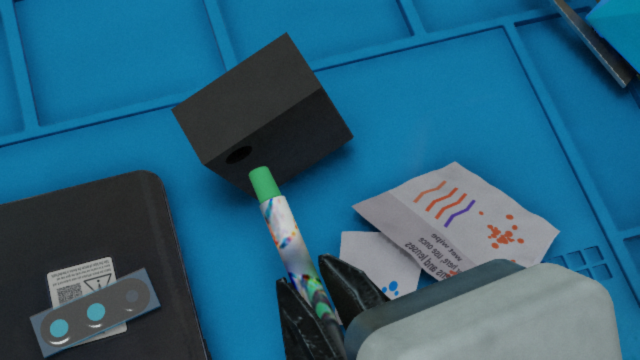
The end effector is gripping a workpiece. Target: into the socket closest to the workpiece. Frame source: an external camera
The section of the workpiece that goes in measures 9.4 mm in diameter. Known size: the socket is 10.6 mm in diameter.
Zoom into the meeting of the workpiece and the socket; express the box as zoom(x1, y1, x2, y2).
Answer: zoom(170, 120, 310, 260)
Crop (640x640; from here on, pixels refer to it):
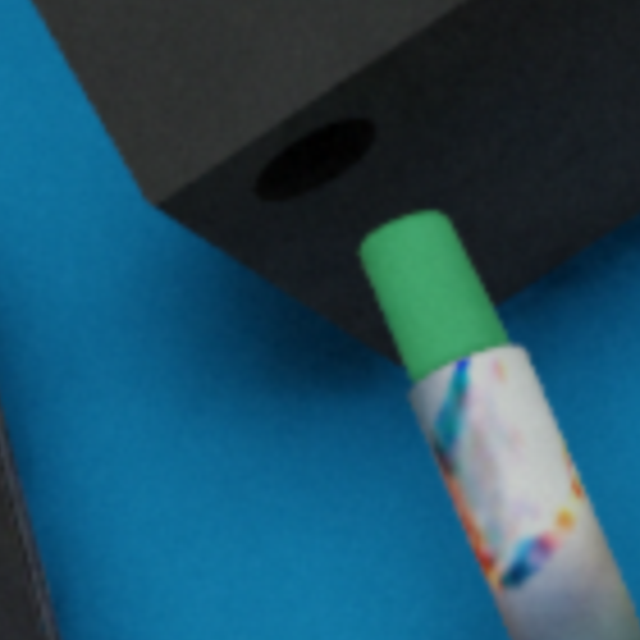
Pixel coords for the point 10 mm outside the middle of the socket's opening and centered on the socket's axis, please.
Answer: [378, 266]
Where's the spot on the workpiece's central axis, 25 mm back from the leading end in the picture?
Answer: [526, 531]
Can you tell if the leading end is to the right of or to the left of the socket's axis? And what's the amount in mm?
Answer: Right, 2.9 mm
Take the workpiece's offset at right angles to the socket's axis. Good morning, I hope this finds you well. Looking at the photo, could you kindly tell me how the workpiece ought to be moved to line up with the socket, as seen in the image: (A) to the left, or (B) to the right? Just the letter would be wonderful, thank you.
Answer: A
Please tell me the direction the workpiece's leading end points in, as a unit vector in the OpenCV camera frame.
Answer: [-0.39, -0.90, 0.21]
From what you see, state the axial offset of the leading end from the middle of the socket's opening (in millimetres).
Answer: 9.1 mm
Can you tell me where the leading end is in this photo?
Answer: [400, 228]
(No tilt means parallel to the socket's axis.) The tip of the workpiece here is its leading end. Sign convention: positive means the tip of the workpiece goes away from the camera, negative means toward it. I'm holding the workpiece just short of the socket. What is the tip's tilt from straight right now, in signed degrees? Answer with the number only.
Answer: -5.3
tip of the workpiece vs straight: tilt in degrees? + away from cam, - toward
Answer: -5.3°
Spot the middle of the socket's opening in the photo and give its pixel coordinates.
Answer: [315, 160]
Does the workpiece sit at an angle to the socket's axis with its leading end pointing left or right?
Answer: Right
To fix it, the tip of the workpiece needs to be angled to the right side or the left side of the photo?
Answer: It needs to be angled to the left side.
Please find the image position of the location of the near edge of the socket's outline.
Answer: [301, 137]
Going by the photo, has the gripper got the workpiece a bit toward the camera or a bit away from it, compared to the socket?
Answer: A bit toward the camera, 2.1 mm.
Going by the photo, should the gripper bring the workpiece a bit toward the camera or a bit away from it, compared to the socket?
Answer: A bit away from the camera, 2.1 mm.
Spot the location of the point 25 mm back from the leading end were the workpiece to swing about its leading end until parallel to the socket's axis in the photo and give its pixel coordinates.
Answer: [565, 504]
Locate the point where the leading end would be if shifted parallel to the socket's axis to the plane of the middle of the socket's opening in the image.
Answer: [343, 131]
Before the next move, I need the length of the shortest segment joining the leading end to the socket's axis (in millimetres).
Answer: 3.6 mm
